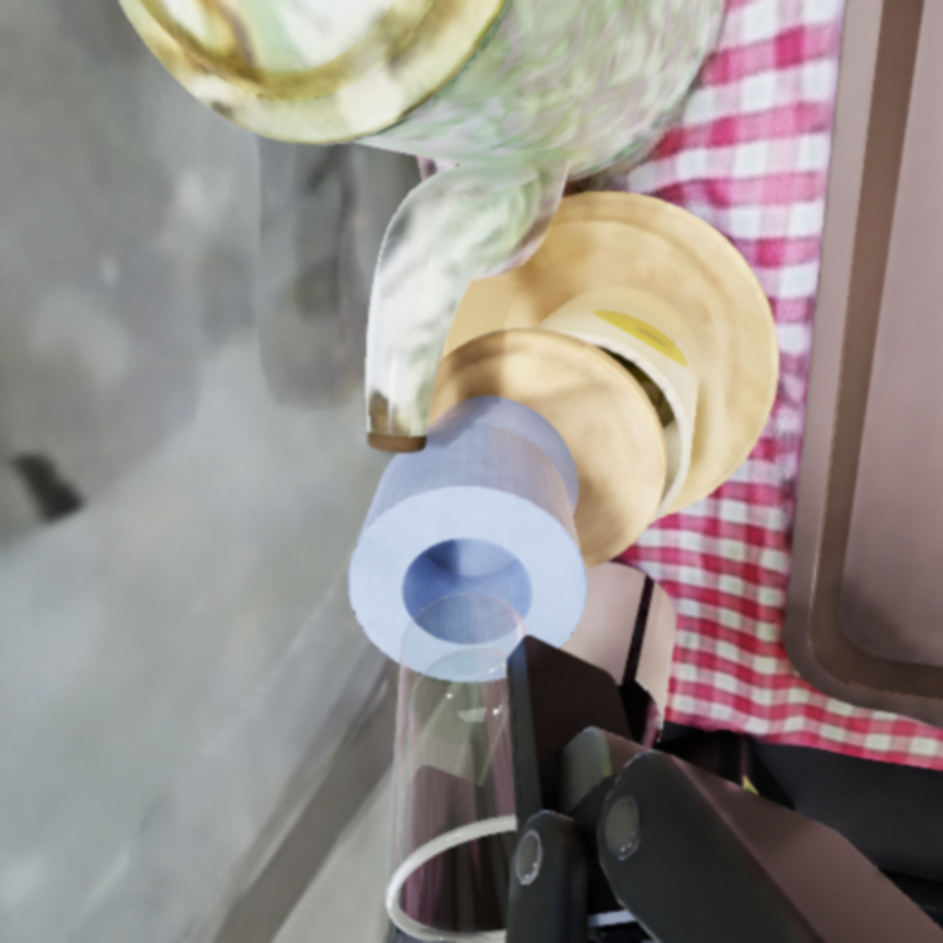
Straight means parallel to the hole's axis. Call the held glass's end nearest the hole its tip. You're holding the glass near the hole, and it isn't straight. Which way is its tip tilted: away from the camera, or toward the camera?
toward
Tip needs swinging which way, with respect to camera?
Away from the camera.
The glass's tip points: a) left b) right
a
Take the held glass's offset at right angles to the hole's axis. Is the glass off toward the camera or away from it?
toward
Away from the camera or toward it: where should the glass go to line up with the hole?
Away from it
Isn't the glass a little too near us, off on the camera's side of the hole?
Yes
